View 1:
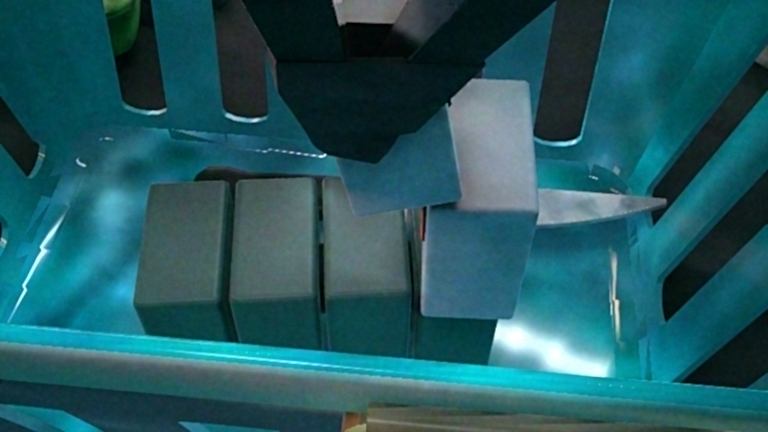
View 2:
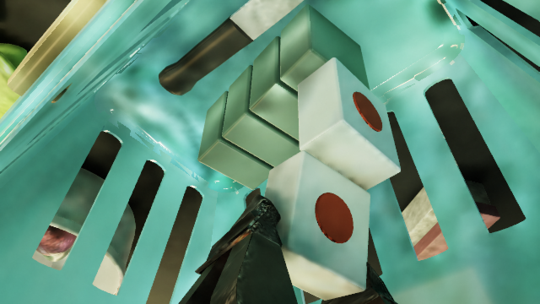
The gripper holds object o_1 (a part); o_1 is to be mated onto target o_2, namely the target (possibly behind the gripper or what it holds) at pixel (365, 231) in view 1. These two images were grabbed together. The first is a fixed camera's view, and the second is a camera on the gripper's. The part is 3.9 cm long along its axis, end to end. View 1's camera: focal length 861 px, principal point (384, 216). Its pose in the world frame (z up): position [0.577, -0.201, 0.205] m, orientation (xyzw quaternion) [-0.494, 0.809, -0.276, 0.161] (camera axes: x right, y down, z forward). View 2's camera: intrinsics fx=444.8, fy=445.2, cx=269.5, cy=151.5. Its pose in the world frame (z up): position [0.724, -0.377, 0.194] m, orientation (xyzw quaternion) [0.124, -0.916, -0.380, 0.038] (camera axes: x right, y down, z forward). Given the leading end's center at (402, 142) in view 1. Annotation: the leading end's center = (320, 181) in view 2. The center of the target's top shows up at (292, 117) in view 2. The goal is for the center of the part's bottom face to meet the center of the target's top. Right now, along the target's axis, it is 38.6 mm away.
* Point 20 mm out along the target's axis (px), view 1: (364, 176)
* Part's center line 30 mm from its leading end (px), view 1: (372, 20)
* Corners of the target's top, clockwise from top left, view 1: (322, 174), (401, 171), (412, 294), (324, 297)
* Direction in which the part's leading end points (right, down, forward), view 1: [0.18, 0.62, 0.76]
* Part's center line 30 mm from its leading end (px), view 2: (310, 252)
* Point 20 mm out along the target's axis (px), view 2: (293, 148)
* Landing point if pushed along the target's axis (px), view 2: (315, 116)
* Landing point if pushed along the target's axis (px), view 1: (397, 255)
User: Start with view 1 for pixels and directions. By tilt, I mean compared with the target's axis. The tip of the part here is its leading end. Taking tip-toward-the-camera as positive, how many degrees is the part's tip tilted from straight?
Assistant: 2 degrees
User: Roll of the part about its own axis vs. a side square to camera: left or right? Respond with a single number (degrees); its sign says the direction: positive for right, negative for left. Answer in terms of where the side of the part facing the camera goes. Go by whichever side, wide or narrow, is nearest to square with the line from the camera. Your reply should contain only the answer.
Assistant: -6
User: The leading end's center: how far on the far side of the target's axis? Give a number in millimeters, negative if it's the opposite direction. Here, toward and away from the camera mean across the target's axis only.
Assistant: -6.7
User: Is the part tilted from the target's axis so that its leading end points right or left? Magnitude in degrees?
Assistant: Right, 11°
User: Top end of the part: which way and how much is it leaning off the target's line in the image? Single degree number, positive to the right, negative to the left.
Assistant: -11°
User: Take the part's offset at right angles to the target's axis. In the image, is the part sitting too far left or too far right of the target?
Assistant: Right
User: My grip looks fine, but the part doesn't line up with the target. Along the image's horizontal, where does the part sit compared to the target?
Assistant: To the right of it.
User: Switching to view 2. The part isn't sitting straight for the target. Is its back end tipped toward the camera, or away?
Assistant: Away
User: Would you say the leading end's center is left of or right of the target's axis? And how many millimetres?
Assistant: Right, 10.1 mm
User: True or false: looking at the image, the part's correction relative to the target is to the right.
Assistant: False
